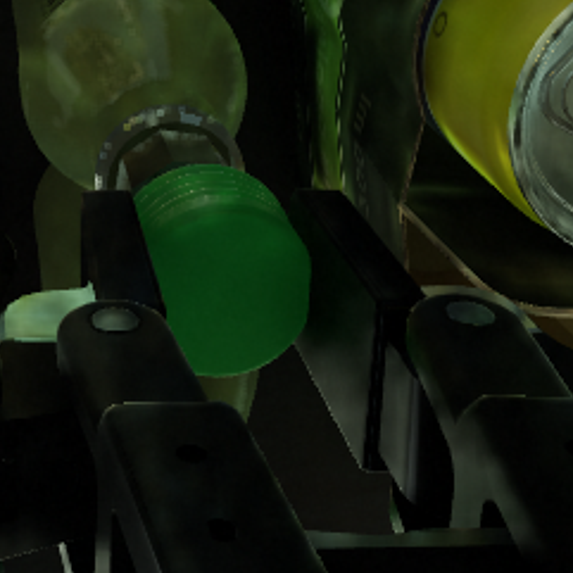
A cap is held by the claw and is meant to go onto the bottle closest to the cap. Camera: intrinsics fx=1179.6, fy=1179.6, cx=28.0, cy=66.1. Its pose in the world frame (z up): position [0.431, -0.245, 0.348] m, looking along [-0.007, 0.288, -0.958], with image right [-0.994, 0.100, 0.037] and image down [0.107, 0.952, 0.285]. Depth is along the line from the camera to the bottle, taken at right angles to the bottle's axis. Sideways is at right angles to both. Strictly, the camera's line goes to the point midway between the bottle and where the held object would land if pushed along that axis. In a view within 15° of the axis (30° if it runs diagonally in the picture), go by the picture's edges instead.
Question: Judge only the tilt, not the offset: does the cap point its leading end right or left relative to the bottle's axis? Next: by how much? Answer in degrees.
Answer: Left, 1 deg
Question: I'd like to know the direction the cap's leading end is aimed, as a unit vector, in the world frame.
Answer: [0.01, 0.04, -1.00]
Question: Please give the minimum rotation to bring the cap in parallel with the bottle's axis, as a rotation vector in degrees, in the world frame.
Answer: [-2, 0, 0]
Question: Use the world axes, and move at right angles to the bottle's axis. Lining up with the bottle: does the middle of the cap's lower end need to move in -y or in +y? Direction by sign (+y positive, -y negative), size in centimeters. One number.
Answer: 0.18
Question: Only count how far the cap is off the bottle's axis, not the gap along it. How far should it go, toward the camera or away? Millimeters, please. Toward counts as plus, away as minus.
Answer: -1.7 mm
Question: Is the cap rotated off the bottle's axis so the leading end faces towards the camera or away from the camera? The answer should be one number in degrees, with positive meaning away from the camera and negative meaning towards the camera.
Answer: 2
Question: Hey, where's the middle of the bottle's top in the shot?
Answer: [186, 220]
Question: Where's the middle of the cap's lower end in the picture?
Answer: [199, 242]
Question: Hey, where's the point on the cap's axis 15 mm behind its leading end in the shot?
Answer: [219, 285]
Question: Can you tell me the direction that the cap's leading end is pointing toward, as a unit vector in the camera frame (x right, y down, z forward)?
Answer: [-0.04, -0.24, 0.97]
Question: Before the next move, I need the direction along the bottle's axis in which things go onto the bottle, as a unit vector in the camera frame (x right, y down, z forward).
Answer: [-0.04, -0.29, 0.96]
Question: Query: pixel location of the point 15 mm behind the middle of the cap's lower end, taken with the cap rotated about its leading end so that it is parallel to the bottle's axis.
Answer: [218, 289]
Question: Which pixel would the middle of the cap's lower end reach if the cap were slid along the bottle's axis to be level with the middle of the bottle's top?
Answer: [186, 209]
